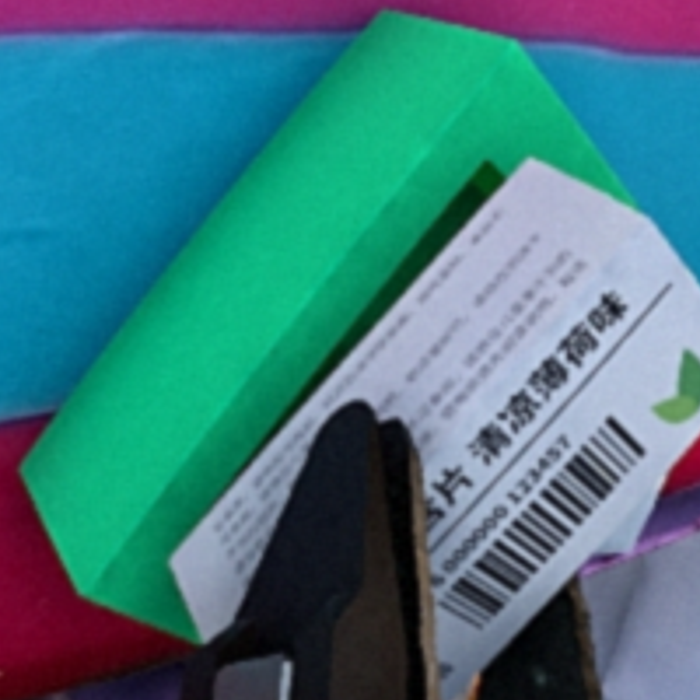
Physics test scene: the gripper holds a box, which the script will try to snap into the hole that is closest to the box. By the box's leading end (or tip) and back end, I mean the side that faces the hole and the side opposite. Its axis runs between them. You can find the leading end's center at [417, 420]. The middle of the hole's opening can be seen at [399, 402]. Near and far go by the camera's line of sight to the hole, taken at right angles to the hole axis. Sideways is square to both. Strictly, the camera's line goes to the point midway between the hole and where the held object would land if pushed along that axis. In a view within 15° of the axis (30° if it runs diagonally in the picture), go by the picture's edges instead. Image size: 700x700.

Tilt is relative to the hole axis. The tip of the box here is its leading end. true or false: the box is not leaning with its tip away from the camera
false

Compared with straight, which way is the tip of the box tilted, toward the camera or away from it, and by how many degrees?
Away from the camera, 5°

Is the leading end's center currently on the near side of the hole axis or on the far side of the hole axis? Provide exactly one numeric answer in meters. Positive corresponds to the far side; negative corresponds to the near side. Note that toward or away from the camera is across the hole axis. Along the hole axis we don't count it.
-0.009

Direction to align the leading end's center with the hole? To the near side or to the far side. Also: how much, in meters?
far side, 0.009 m

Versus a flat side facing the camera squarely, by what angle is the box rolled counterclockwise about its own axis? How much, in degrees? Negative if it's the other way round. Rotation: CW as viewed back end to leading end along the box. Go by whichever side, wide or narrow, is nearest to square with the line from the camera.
+7

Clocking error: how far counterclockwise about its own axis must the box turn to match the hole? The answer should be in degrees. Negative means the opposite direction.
+1

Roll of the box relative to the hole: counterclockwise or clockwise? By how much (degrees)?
clockwise, 1°

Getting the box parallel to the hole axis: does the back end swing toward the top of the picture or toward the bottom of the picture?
up

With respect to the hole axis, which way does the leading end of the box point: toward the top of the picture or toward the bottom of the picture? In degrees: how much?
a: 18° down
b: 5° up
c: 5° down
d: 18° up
b

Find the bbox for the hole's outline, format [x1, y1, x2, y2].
[180, 154, 590, 615]

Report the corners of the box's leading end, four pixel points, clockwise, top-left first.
[526, 153], [643, 294], [326, 642], [165, 558]

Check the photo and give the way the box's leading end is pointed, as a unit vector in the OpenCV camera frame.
[-0.45, -0.43, 0.78]

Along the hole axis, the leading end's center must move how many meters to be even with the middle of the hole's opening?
0.015 m

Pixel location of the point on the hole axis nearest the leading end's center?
[452, 444]

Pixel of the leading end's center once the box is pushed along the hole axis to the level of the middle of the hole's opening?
[365, 378]
